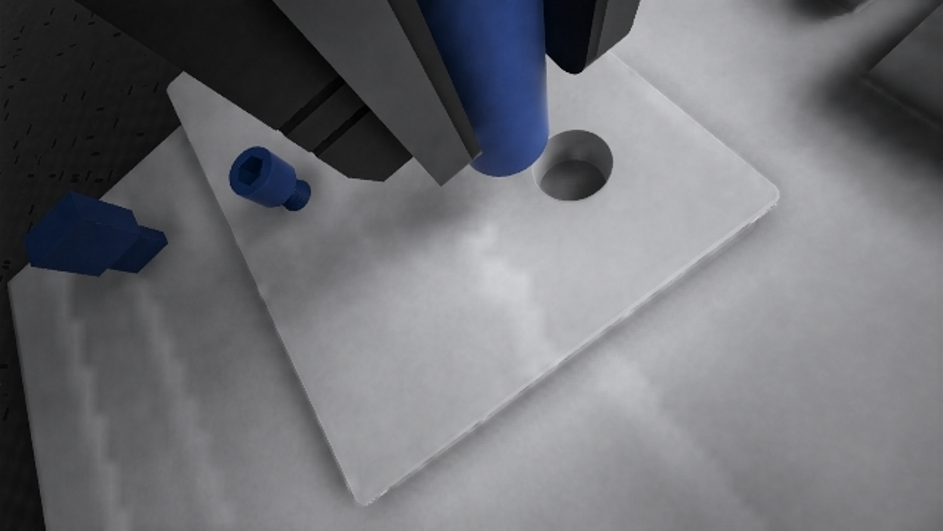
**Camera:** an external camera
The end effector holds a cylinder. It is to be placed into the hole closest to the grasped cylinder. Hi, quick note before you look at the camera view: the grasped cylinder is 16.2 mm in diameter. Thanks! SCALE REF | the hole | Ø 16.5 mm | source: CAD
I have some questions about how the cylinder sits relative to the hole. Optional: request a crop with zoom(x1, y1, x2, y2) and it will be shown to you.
zoom(330, 0, 650, 320)
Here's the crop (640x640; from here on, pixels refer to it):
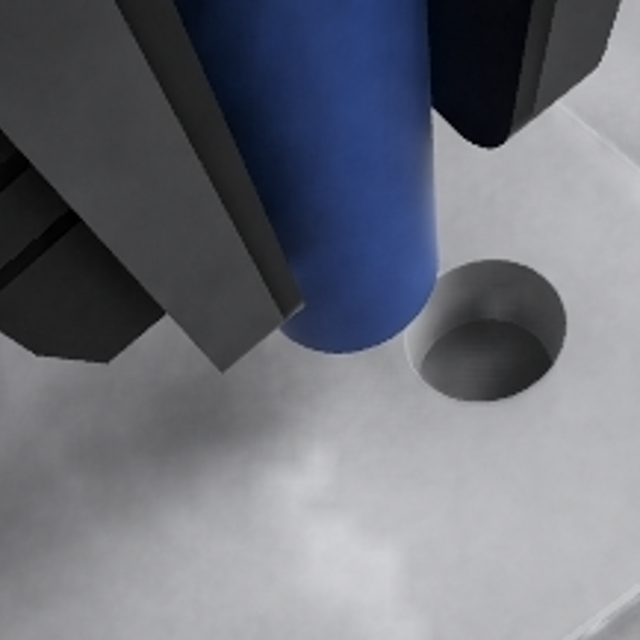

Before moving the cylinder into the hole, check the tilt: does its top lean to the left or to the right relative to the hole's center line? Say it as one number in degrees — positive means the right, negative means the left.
2

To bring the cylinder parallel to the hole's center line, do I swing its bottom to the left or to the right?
Right

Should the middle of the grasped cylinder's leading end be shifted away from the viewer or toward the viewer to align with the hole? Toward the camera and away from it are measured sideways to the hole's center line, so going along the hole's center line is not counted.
Away

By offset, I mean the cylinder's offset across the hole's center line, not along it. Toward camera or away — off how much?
1 mm toward the camera.

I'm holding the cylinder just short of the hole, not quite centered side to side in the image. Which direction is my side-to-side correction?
Rightward.

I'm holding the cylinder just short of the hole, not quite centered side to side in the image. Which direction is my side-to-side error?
Leftward.

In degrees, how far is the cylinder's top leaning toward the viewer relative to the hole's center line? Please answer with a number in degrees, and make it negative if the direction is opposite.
3

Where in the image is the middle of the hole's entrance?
(483, 329)

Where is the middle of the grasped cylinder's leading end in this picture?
(347, 271)

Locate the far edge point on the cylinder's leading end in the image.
(335, 192)

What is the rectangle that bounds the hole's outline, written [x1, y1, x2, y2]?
[406, 260, 565, 400]

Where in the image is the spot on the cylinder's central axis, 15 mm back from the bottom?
(315, 158)

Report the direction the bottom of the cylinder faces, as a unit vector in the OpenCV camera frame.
[0.24, 0.17, 0.96]

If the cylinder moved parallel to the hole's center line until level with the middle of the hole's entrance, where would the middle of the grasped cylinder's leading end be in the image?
(376, 359)

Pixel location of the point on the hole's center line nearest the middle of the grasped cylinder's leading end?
(481, 228)

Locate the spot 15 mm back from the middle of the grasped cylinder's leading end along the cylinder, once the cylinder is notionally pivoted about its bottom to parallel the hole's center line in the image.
(307, 152)

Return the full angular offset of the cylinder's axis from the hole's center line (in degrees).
3°
